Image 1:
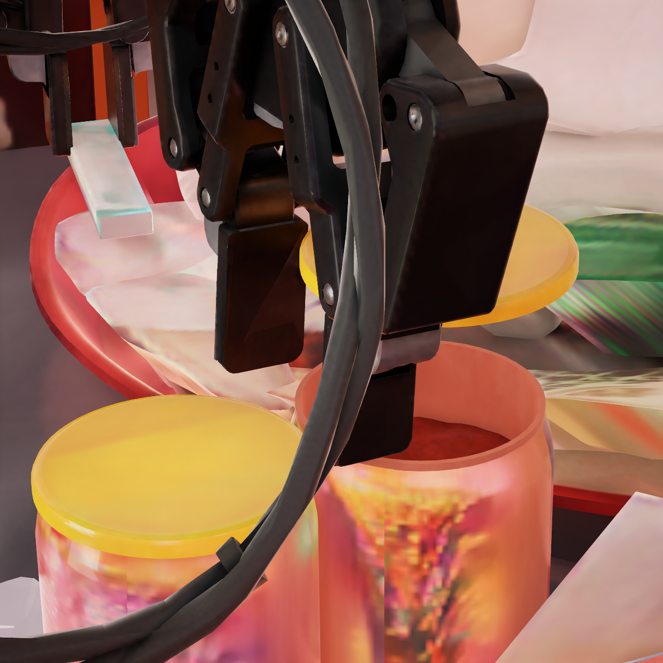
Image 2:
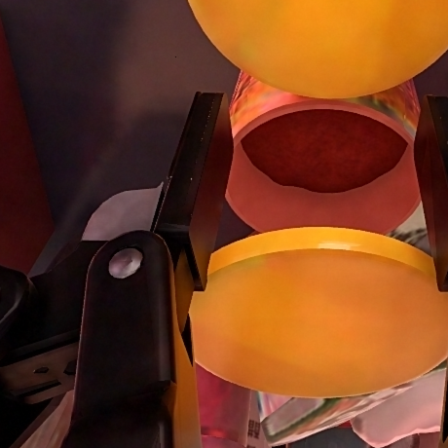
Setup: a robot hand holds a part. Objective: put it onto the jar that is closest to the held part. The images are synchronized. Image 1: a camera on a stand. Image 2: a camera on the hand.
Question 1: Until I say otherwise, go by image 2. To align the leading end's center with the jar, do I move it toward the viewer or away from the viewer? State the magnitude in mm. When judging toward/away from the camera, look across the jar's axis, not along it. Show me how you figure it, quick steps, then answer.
Image 2: leading end at (319, 316), jar at (323, 185)
Image 1: leading end at (438, 263), jar at (420, 398)
Let g be the gap along the axis, d the offset away from image 2's camera, and s the offset to the right in image 2
s ≈ -0.2 mm
In image 2 it looks 30.0 mm out along the axis: 0.75 g + 0.67 d = 30.0
In image 1 it looks 4.3 mm across the axis (right is positive): 0.85 d - 0.52 s = 4.3
Solving: g = 35.6 mm, d = 4.9 mm
Answer: Toward, 4.9 mm
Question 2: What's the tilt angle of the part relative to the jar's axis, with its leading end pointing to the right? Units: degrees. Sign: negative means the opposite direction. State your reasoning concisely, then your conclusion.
Leading end at (319, 316)
10 mm back along its center line: (319, 362)
If it were straight, that would be at (318, 362)
The difference has a component of 0.5 px to the right
At about 4.56 px/mm, that's 0.5 / 4.56 = 0.1 mm
Its rear end leans asin(0.1 / 10) = 1° that way, so its leading end points to the left
Answer: -1
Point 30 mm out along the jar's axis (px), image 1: (420, 289)
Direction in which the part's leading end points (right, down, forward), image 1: [0.02, 0.89, 0.46]
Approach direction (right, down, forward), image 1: [0.01, 0.88, 0.47]
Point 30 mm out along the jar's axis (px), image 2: (321, 280)
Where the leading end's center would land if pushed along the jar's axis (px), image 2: (322, 196)
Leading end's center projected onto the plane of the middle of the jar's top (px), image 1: (437, 394)
